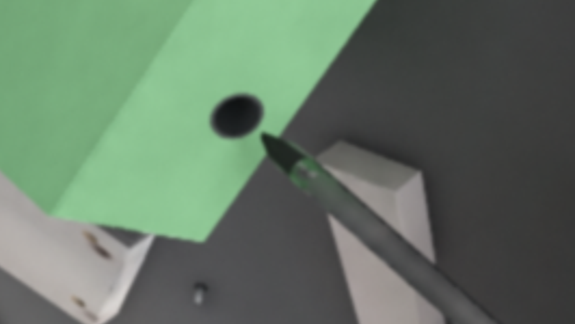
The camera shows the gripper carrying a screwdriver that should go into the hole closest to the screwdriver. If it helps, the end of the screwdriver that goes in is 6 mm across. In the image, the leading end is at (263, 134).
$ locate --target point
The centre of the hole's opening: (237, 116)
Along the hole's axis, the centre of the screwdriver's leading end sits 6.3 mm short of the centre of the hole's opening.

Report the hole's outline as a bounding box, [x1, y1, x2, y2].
[214, 97, 260, 135]
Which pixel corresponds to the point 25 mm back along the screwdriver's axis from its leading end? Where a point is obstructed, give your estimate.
(351, 212)
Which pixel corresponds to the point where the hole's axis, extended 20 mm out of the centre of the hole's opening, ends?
(309, 181)
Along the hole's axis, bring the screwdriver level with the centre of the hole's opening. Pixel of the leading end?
(241, 114)
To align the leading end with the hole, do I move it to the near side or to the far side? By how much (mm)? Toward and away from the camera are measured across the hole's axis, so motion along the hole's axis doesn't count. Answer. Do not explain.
0 mm
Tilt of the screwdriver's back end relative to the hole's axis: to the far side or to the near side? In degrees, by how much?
4 degrees to the near side
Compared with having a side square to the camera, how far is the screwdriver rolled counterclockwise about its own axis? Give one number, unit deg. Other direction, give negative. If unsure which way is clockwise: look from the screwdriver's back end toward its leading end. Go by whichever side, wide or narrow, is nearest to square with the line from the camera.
18
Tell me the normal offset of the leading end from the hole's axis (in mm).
1
